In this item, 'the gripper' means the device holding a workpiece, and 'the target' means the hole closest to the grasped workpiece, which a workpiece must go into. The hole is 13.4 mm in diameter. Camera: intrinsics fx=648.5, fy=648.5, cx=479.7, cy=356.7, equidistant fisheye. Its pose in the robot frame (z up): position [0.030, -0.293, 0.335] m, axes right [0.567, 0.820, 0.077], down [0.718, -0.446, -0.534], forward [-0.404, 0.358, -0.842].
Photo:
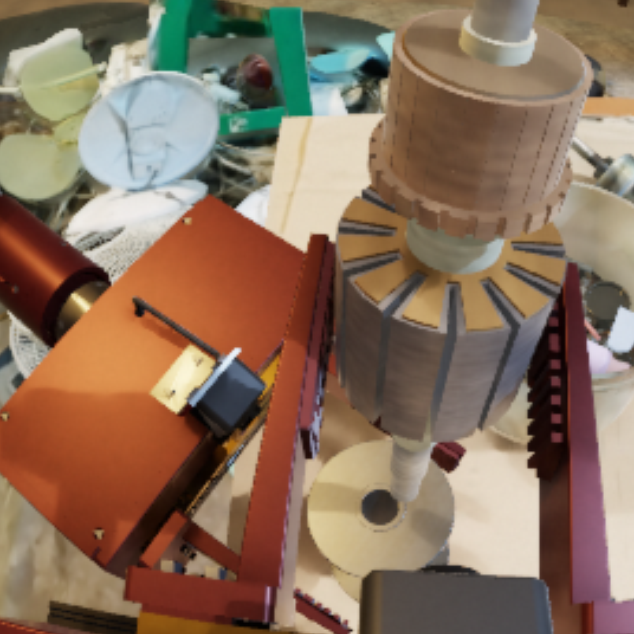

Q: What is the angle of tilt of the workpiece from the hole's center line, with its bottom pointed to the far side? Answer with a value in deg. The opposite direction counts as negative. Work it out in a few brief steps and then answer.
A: Bottom at (403,490)
50 mm back along its center line: (417,419)
If it were straight, that would be at (398,427)
The difference has a component of 6.1 px to the far side
At about 3.2 px/mm, that's 6.1 / 3.2 = 1.9 mm
Its back end leans asin(1.9 / 50) = 2° that way, so its bottom points to the near side
So: -2
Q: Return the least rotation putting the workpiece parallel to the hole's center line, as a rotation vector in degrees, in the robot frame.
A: [7, -1, 0]
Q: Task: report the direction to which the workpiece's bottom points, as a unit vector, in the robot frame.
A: [-0.01, -0.12, -0.99]
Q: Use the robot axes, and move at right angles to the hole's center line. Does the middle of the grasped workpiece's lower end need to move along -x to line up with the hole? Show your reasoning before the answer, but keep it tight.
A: Move right ≈ -9.2 mm, along [0.41, 0.91, 0.00]
Move to the far side ≈ 0.3 mm, along [-0.91, 0.41, 0.00]
x: -9.2 × 0.41 + 0.3 × -0.91 = -4.0 mm
So: yes
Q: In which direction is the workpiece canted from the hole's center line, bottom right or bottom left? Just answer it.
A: left
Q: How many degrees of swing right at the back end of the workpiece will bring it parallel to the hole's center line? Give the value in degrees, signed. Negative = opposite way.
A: -6
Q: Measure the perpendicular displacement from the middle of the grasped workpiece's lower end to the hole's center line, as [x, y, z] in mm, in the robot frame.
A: [-4.0, -8.3, 0.0]
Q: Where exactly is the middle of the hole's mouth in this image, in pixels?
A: (380,507)
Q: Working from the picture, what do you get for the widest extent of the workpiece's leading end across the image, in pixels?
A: 29
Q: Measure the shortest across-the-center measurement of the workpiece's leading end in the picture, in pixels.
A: 26
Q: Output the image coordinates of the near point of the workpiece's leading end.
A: (406,503)
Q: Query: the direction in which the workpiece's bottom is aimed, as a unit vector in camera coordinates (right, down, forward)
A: [-0.18, 0.57, 0.80]
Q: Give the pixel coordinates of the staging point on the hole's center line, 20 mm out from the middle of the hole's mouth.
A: (376,487)
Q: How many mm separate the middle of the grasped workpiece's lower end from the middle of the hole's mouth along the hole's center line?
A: Unclear at this size: about 12 to 37 mm. A closer look would settle it.
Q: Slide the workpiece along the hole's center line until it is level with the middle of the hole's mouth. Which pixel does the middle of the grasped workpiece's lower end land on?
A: (405,504)
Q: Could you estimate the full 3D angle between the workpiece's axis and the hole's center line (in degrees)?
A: 7
